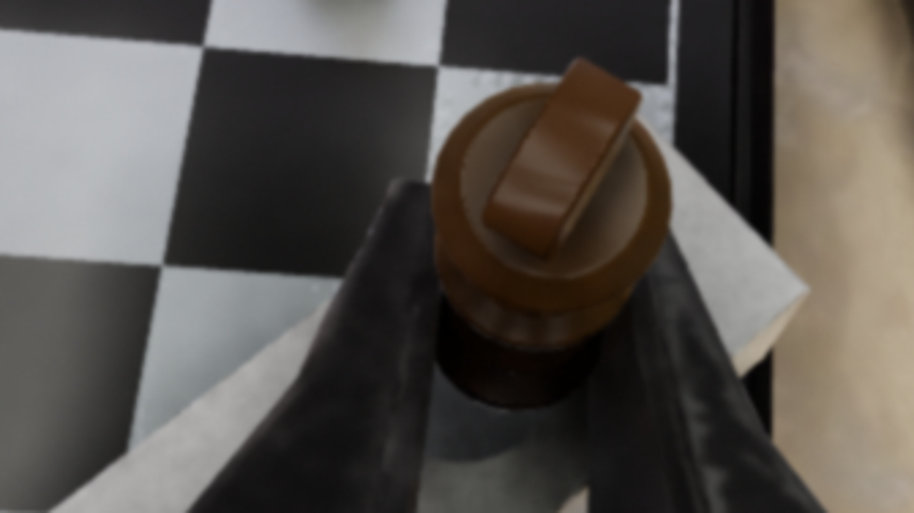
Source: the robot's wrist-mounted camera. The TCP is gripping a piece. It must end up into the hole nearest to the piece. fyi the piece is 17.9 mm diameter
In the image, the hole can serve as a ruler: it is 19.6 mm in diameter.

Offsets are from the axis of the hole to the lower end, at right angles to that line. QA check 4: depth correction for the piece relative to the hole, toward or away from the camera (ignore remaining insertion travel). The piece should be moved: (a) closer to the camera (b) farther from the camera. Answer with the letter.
a
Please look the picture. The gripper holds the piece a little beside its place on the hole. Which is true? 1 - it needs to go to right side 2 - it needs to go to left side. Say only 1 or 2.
2
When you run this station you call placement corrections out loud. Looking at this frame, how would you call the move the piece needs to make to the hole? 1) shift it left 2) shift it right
1
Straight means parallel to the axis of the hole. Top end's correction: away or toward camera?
away
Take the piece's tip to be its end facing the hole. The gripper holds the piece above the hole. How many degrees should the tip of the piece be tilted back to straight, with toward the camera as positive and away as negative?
+5°
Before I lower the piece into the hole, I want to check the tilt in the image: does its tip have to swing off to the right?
Yes
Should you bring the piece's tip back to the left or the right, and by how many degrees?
The right, 3°
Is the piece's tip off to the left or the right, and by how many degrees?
The left, 3°
